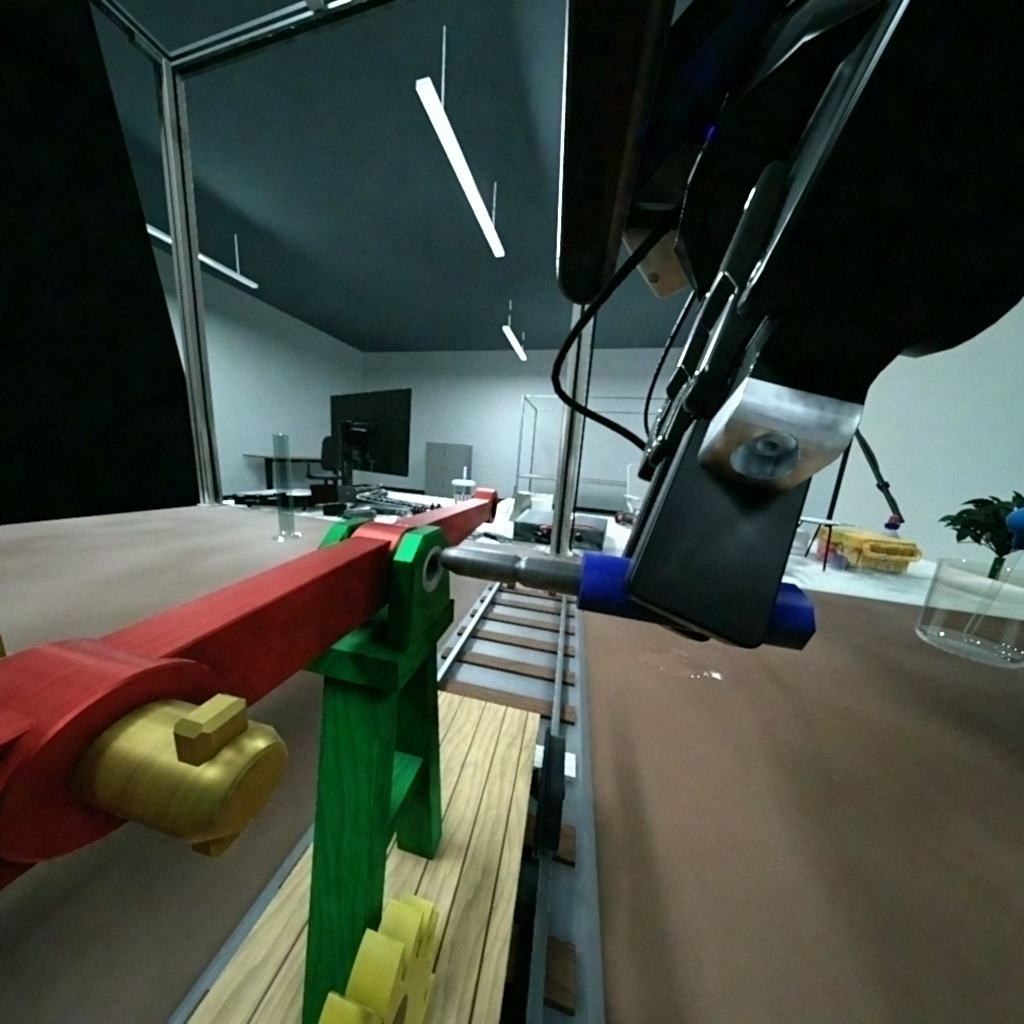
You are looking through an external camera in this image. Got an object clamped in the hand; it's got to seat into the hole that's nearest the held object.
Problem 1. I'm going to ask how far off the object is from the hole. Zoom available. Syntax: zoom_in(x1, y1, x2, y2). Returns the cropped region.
zoom_in(310, 420, 570, 680)
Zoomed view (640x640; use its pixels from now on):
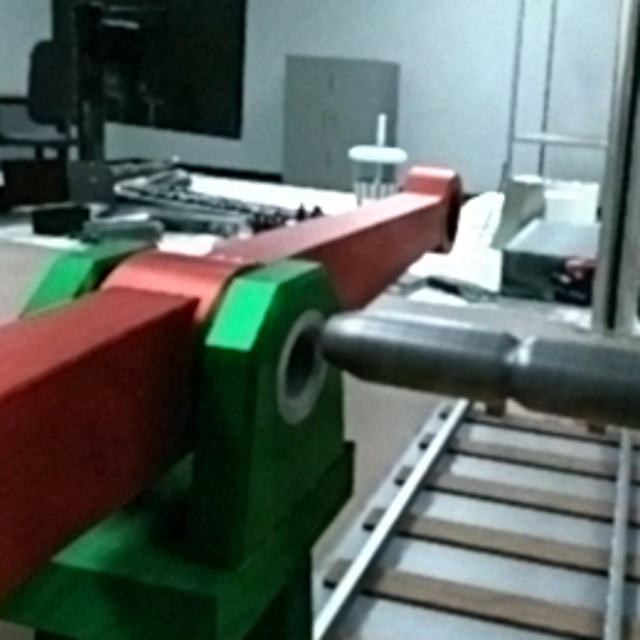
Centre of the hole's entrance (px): (303, 365)
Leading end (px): (331, 338)
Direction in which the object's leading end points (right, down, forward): [-0.98, -0.13, 0.17]
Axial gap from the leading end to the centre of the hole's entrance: 0.0057 m
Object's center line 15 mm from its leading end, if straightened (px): (484, 360)
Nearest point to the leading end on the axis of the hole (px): (353, 373)
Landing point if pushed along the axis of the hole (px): (276, 330)
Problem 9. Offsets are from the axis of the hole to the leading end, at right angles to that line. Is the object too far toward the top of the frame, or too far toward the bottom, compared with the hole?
Too far toward the top
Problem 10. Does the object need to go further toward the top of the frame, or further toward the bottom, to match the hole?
Further toward the bottom
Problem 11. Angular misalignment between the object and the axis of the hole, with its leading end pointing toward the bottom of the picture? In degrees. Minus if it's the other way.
-1
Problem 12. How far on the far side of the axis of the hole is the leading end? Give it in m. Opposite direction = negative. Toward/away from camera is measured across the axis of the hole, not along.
-0.0080
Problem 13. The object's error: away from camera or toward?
Toward the camera.
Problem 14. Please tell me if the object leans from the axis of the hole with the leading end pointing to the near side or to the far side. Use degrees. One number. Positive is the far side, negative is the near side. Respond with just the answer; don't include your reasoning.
-1
